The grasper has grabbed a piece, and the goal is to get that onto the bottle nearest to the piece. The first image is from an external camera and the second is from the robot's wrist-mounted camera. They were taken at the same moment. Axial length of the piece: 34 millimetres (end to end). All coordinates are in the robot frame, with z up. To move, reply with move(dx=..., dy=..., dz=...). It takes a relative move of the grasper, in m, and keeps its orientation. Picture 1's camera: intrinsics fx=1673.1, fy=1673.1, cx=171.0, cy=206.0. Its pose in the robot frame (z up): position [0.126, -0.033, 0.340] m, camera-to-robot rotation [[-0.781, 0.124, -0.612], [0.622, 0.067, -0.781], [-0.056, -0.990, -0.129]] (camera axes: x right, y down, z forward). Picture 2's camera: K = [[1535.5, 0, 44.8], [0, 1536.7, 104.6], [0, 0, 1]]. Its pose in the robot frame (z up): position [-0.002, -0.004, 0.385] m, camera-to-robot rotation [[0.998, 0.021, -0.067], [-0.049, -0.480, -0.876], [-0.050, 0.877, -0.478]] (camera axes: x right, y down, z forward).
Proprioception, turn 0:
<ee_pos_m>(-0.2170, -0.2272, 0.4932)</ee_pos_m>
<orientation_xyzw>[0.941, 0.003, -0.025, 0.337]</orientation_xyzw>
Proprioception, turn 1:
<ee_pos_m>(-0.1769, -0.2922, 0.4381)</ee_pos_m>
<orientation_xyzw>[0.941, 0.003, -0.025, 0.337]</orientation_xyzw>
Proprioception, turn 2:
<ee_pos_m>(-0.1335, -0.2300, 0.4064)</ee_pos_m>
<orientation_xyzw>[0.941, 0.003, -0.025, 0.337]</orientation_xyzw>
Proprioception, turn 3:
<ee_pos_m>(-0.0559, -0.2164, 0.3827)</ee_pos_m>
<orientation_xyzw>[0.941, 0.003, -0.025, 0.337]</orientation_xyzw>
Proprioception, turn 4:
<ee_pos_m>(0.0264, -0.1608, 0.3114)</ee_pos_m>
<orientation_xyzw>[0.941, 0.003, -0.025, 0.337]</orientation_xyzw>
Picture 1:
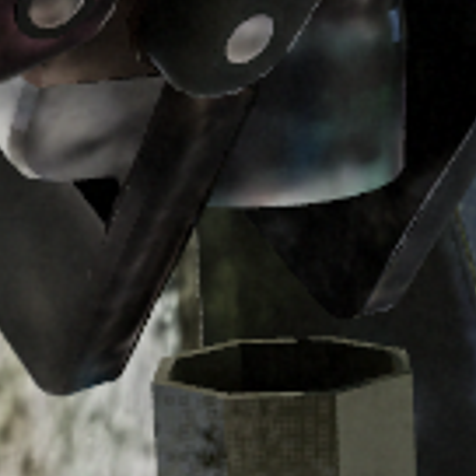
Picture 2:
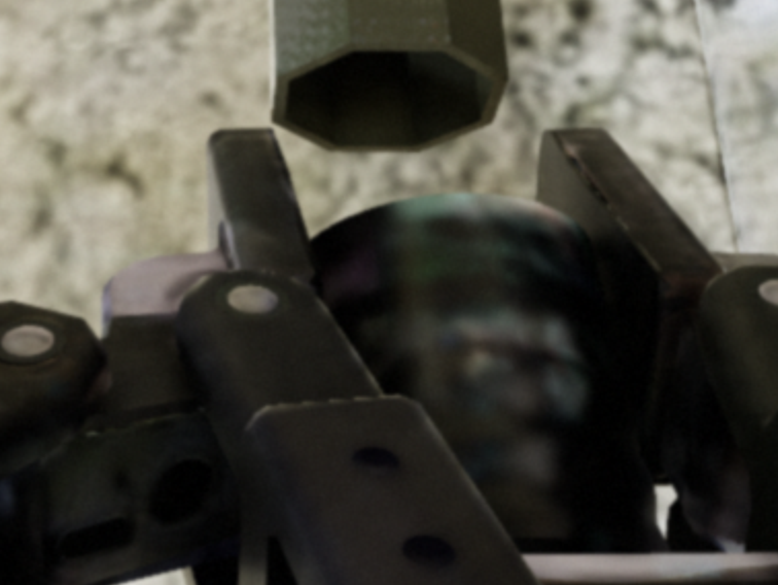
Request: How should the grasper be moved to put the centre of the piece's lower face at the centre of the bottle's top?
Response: move(dx=-0.0039, dy=0.0008, dz=-0.0199)

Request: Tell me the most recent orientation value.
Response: [0.941, 0.003, -0.025, 0.337]
